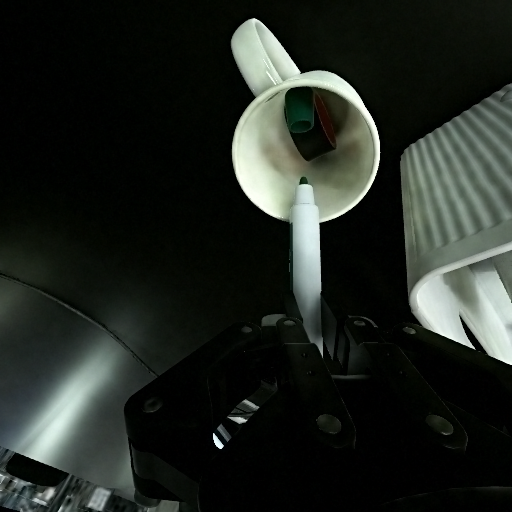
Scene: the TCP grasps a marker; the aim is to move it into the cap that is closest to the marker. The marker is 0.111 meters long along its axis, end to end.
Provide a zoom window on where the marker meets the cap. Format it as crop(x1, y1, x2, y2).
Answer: crop(200, 80, 380, 260)
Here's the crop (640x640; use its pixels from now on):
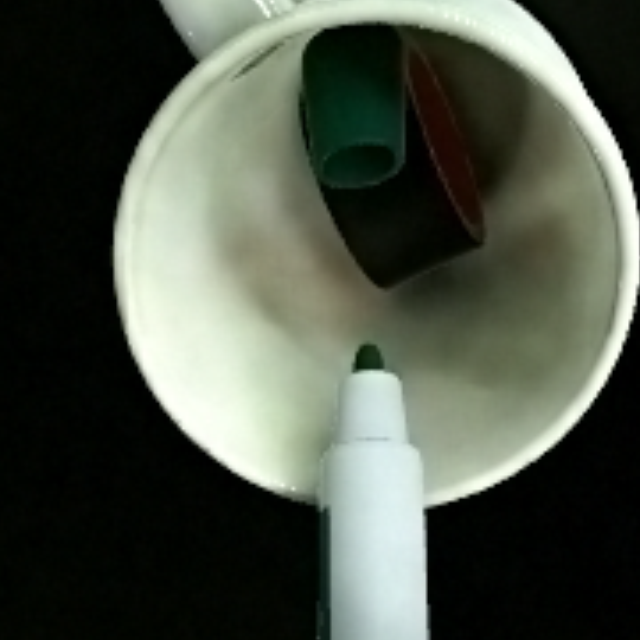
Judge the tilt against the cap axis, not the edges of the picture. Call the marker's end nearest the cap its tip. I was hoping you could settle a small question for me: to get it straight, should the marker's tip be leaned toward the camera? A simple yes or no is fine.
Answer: Yes
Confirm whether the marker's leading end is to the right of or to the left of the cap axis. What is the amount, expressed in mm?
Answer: 0.6 mm right
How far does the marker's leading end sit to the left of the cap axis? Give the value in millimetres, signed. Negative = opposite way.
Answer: -0.6
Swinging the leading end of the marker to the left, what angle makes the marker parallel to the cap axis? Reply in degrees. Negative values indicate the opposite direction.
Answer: 1
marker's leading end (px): (368, 346)
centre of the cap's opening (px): (358, 165)
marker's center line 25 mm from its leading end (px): (370, 479)
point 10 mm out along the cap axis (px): (360, 217)
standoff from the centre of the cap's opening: 35.1 mm
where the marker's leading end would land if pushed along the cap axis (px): (362, 163)
